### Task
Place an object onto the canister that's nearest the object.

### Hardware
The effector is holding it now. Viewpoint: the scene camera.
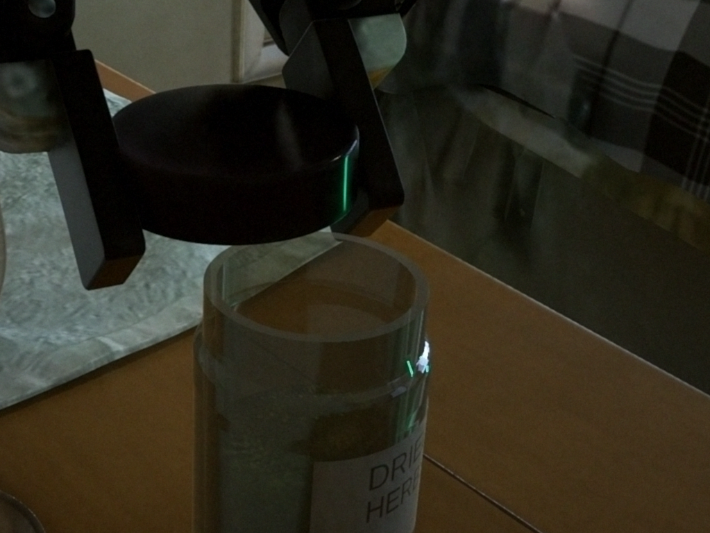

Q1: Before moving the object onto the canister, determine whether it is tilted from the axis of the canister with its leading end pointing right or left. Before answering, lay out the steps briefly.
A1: Leading end at (233, 190)
10 mm back along its center line: (233, 138)
If it were straight, that would be at (235, 138)
The difference has a component of 1.9 px left
At about 5.75 px/mm, that's 1.9 / 5.75 = 0.3 mm
Its rear end leans asin(0.3 / 10) = 2° that way, so its leading end points right
So: right
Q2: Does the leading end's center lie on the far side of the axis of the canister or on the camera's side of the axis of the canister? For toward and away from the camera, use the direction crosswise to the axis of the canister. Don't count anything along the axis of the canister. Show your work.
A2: Leading end at (233, 190), canister at (317, 282)
Gap along the axis ≈ 7.3 mm
Pushed straight on, it lands at (232, 226)
Its miss has a component of 52.3 px away from the camera
Scale that way ≈ 2.69 px/mm
Offset = 52.3 / 2.69 = 19.4 mm
So: far side
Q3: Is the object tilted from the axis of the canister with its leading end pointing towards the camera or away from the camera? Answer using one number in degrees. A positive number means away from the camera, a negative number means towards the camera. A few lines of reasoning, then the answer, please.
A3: If it were straight, the object would be seen about 64° from end-on
It's seen about 65° from end-on
Its rear end leans 65 - 64 = 1° away from the camera, so its leading end points towards the camera
So: -1
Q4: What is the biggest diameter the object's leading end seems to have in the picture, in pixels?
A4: 249 px
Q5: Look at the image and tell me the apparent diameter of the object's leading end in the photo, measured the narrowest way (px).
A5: 105 px
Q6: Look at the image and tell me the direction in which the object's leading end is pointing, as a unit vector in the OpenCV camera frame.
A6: [-0.05, 0.87, 0.49]
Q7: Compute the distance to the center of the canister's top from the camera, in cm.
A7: 24.2 cm
